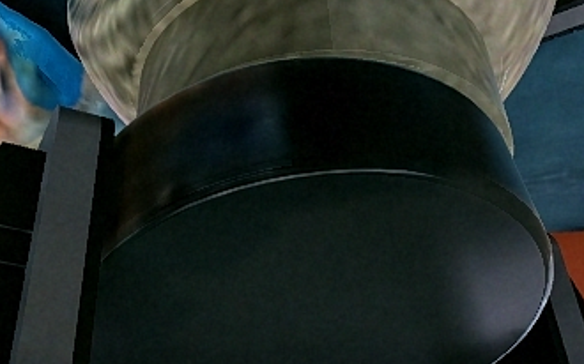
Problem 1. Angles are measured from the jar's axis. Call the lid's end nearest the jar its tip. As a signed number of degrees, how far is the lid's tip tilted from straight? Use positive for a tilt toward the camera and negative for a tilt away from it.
-6°

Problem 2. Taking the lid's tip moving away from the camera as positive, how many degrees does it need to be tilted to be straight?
-6°

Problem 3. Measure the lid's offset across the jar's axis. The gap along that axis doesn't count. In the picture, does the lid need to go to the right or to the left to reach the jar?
It needs to go to the right.

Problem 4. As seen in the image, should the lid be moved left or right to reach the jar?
Right

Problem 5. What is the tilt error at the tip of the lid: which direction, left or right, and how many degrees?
Left, 5°

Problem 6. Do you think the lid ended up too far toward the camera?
No

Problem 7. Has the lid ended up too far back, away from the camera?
Yes

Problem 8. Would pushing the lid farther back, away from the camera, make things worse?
Yes
